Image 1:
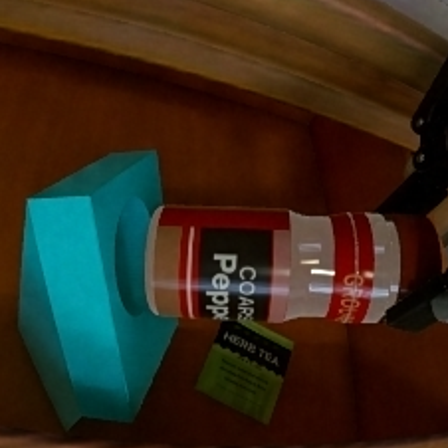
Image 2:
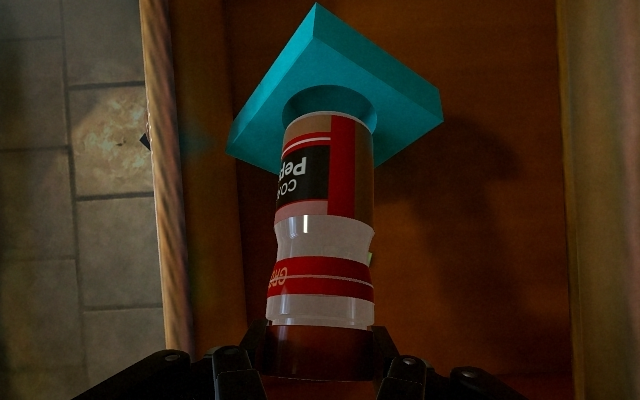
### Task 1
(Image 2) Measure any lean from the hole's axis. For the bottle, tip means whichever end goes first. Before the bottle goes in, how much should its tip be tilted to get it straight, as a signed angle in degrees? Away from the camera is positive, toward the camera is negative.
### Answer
+6.6°
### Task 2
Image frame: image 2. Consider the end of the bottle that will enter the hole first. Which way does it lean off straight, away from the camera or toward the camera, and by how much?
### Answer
Toward the camera, 6.6°
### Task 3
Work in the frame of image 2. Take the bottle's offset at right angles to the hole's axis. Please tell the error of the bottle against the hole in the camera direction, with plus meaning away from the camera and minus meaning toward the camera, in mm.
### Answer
+3 mm
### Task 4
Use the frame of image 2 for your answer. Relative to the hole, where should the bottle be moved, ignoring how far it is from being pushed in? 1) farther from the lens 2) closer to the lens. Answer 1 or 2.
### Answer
2
